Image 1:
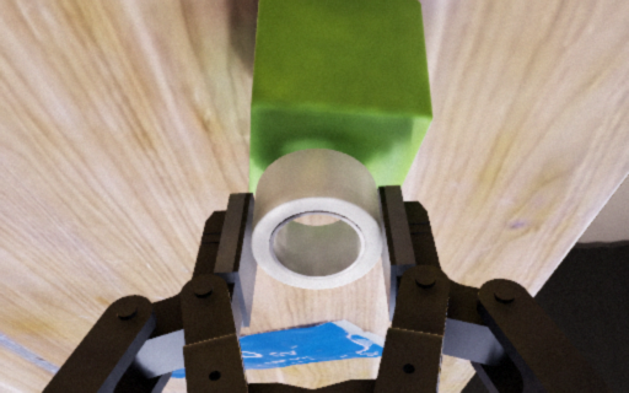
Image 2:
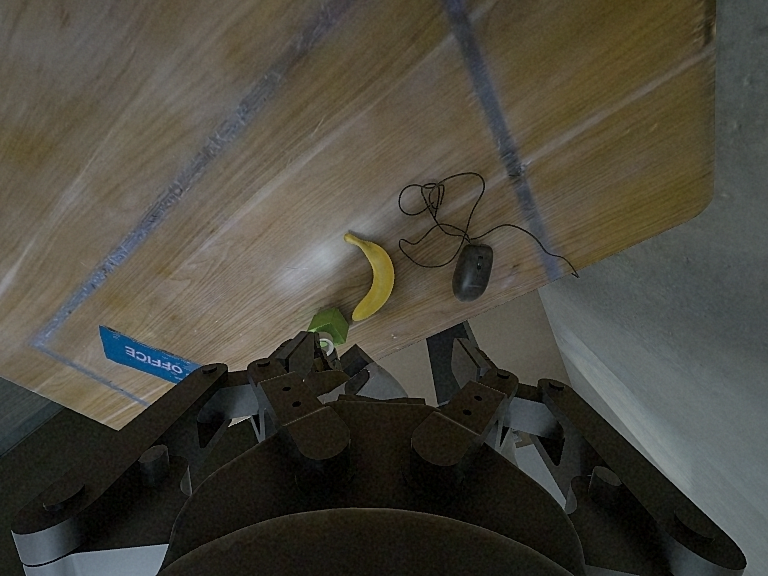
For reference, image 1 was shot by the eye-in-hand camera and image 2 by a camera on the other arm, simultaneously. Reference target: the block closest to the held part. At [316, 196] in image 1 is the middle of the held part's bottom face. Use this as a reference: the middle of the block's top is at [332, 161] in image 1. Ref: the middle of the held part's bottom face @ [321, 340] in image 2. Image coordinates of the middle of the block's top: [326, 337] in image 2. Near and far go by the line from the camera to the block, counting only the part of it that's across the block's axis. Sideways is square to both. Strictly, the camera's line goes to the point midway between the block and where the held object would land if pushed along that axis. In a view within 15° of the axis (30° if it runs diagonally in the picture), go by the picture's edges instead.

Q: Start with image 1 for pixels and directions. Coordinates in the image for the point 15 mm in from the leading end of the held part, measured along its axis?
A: [316, 228]
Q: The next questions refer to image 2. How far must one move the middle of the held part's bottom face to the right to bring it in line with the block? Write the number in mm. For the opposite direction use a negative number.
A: 5.7
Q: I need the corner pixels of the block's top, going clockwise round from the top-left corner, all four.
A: [305, 331], [330, 322], [345, 343], [321, 351]
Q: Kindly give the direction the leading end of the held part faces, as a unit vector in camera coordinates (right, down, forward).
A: [-0.27, -0.36, 0.89]
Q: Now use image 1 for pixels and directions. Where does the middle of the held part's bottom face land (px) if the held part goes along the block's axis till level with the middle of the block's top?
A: [316, 165]
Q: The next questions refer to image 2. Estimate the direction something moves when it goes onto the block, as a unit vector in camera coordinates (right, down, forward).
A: [0.03, -0.52, 0.85]
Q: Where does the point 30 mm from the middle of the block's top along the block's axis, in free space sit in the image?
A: [322, 349]
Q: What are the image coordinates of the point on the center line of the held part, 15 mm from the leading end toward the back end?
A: [322, 345]
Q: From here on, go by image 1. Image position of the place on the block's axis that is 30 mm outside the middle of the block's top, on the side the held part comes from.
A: [332, 243]
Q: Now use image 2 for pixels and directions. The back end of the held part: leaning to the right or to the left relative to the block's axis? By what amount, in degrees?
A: right, 13°
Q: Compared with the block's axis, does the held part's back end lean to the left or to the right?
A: right
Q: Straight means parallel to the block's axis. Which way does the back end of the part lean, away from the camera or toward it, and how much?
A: Toward the camera, 15 degrees.
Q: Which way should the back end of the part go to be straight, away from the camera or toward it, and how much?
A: Away from the camera, 15 degrees.
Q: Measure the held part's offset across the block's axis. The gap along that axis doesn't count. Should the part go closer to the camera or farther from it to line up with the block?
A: Farther
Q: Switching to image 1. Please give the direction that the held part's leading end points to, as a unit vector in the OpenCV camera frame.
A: [-0.01, -0.66, 0.75]
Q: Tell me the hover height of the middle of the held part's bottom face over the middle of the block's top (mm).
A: 11.7 mm
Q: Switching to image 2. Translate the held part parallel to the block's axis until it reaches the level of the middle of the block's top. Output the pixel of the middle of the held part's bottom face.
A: [323, 336]
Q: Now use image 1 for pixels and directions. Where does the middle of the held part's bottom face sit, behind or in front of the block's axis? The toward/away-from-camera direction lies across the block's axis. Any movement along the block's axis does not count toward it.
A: behind
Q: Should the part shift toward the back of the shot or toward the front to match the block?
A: Toward the front
